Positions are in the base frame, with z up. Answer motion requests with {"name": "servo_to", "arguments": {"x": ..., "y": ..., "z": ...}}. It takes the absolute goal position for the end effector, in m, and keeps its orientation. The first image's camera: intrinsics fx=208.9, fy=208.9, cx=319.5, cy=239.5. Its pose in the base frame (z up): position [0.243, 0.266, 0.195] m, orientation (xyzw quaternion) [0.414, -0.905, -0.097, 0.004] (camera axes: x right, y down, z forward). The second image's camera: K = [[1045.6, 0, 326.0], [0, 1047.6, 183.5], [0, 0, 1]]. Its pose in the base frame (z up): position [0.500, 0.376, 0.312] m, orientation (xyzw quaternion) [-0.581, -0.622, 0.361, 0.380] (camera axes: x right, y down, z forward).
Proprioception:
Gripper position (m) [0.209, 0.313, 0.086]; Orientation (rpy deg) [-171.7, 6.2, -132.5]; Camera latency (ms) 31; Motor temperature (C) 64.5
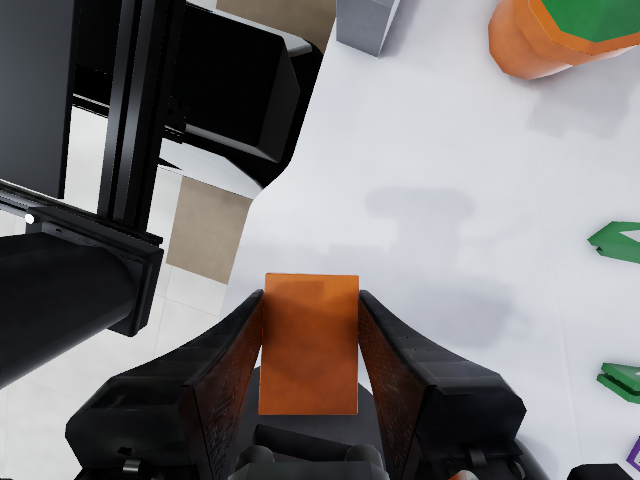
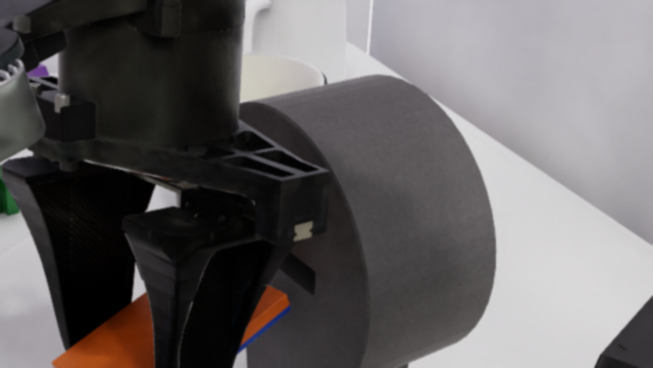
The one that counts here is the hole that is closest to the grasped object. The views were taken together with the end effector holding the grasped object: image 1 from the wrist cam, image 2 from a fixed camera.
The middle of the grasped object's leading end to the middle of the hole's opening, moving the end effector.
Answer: {"name": "servo_to", "arguments": {"x": 0.200, "y": 0.323, "z": 0.093}}
